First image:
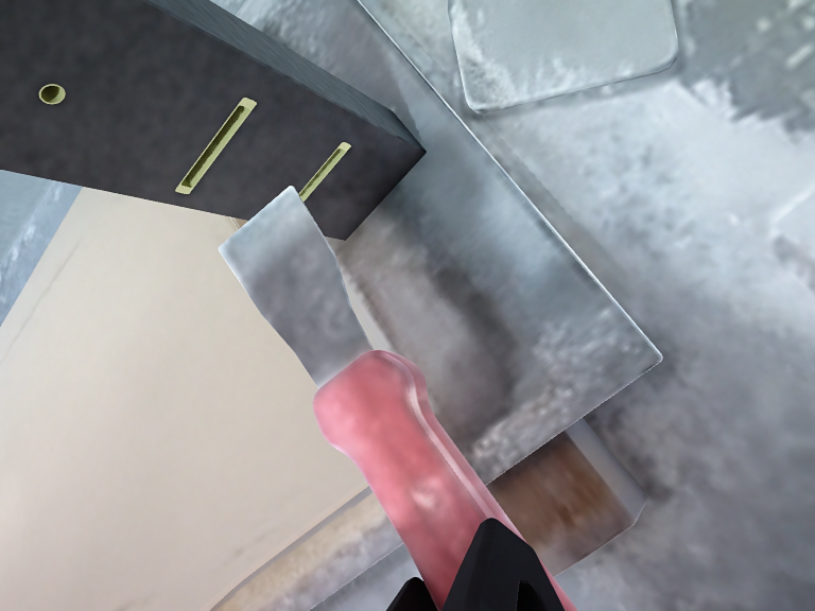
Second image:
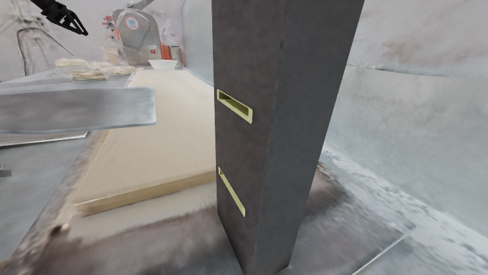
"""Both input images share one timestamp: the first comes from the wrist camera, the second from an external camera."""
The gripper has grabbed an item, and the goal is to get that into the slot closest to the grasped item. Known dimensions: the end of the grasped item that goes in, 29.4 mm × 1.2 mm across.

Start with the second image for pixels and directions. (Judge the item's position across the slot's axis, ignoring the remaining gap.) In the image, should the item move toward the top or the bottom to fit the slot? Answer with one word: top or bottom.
bottom
